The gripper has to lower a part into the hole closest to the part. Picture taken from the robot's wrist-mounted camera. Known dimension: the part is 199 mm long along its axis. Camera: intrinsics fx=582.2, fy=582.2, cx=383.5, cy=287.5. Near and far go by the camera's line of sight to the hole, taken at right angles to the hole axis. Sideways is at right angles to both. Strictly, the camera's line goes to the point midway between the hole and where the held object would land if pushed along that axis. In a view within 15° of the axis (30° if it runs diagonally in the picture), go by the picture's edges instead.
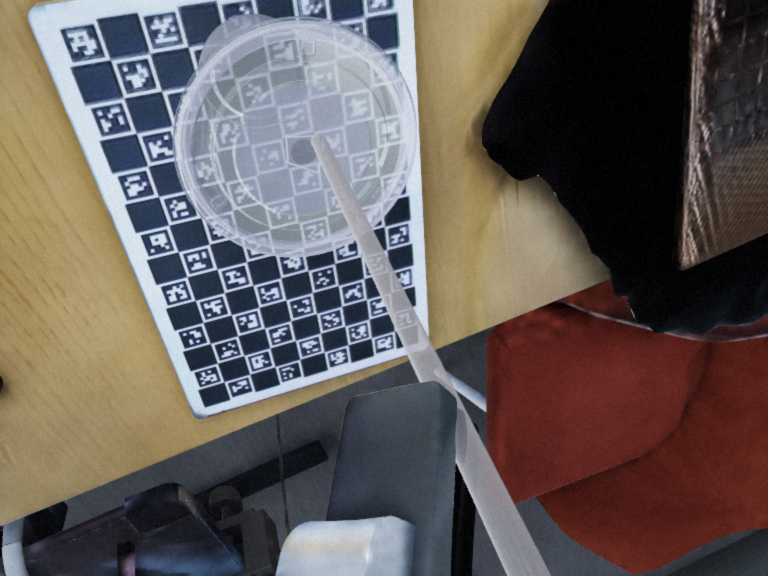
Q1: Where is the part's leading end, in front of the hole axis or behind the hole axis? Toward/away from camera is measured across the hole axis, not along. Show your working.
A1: Leading end at (318, 141), hole at (308, 152)
Gap along the axis ≈ 14.6 mm
Pushed straight in, it lands at (310, 128)
Its miss has a component of 19.4 px toward the viewer
Scale that way ≈ 2.34 px/mm
Offset = 19.4 / 2.34 = 8.3 mm
Answer: in front
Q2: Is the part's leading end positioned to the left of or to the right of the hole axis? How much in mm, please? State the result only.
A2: right, 6.0 mm
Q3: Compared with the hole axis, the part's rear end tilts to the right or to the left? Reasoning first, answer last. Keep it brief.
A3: Leading end at (318, 141)
50 mm back along its center line: (346, 199)
If it were straight, that would be at (354, 196)
The difference has a component of 8.0 px to the left
At about 3.16 px/mm, that's 8.0 / 3.16 = 2.5 mm
Its rear end leans asin(2.5 / 50) = 3° that way, so its leading end points to the right
Answer: left
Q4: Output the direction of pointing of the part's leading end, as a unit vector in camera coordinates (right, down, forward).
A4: [-0.26, -0.56, 0.78]
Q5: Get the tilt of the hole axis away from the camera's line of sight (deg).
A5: 24 degrees
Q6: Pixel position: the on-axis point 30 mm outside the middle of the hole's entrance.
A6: (325, 182)
